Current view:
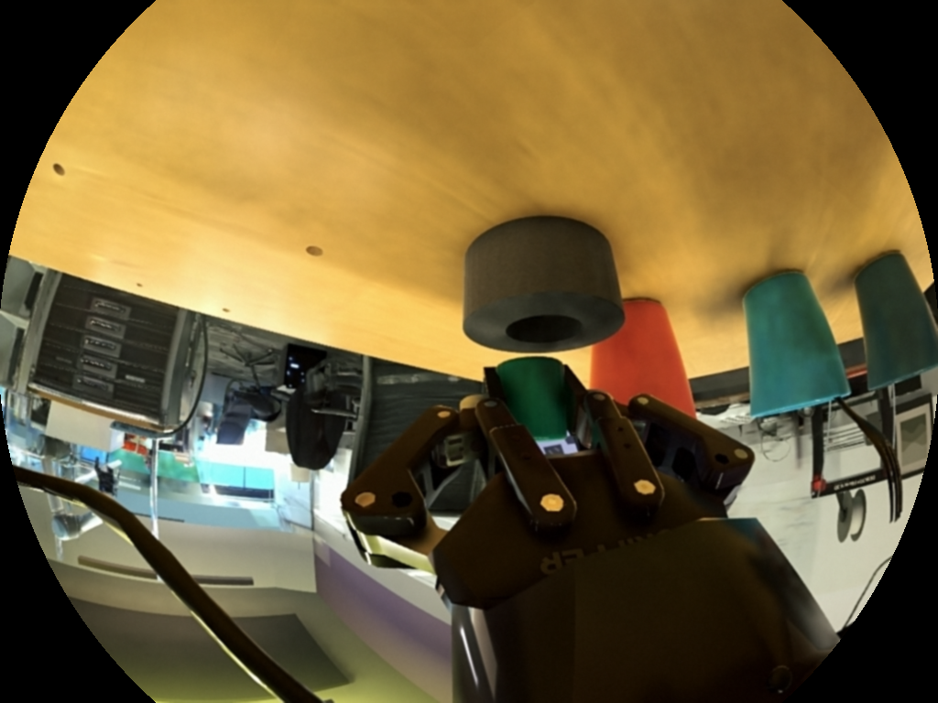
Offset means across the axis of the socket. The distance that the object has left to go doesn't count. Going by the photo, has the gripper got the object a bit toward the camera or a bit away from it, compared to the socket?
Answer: A bit away from the camera, 14 mm.

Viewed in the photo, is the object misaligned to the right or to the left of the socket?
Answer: Left
